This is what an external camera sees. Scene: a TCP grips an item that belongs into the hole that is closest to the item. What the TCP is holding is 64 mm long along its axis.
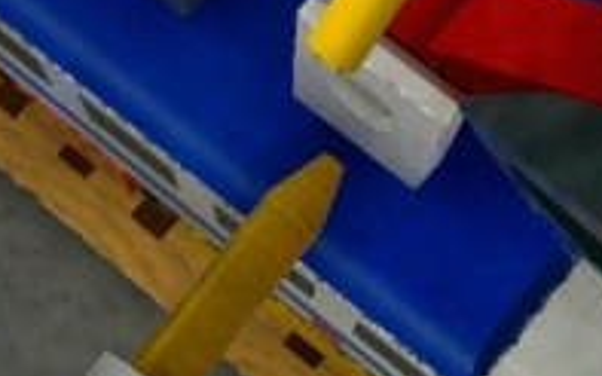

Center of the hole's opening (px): [363, 101]
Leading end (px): [333, 162]
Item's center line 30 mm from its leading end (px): [182, 351]
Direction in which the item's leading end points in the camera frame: [0.62, -0.75, 0.23]
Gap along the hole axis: 8.3 mm
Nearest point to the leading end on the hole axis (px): [320, 151]
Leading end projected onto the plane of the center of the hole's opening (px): [375, 112]
